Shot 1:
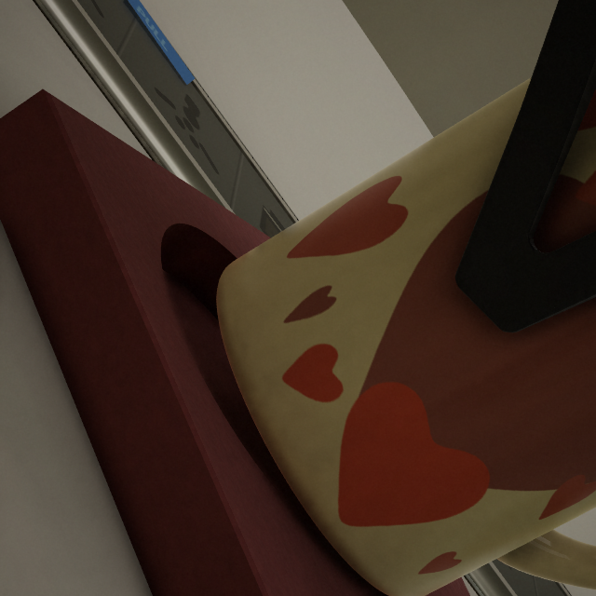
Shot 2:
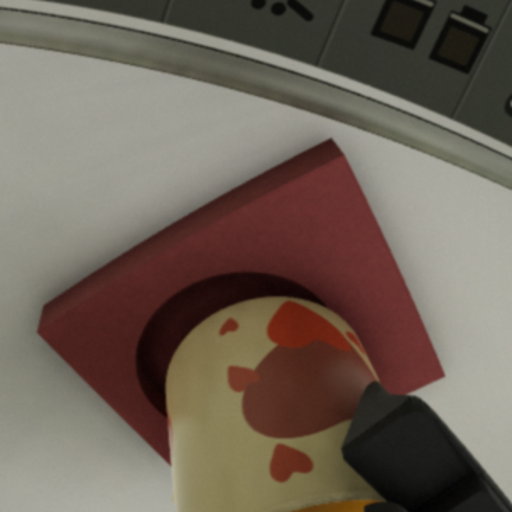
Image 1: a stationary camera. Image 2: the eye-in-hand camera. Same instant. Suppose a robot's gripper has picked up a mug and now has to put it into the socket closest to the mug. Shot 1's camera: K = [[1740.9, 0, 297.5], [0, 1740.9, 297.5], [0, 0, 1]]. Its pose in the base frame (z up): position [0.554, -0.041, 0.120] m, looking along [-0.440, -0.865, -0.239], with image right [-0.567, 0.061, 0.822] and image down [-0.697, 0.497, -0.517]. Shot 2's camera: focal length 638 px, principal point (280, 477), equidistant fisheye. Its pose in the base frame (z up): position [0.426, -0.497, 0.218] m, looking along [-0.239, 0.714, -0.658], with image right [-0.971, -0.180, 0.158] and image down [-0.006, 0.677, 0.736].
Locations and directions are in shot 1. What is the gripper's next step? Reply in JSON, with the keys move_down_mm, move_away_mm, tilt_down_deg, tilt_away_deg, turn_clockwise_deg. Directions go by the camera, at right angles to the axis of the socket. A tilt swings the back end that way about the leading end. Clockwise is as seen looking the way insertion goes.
{"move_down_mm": -12.7, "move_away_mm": -0.5, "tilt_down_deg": -2, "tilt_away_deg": -1, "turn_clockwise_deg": 0}
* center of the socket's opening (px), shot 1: (276, 387)
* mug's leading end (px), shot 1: (316, 434)
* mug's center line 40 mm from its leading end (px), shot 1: (480, 340)
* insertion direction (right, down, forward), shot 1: [-0.82, 0.52, 0.24]
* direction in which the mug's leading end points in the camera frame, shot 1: [-0.84, 0.49, 0.23]
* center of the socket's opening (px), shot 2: (239, 361)
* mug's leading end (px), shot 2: (265, 377)
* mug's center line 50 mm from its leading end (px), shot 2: (290, 468)
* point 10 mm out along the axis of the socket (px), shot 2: (242, 377)
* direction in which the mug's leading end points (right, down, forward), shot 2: [-0.19, -0.74, 0.65]
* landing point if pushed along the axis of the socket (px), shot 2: (264, 374)
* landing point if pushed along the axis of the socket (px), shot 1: (308, 438)
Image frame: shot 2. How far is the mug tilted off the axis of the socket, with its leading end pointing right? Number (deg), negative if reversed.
-2
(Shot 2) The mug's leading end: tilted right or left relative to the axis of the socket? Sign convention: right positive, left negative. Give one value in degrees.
-2
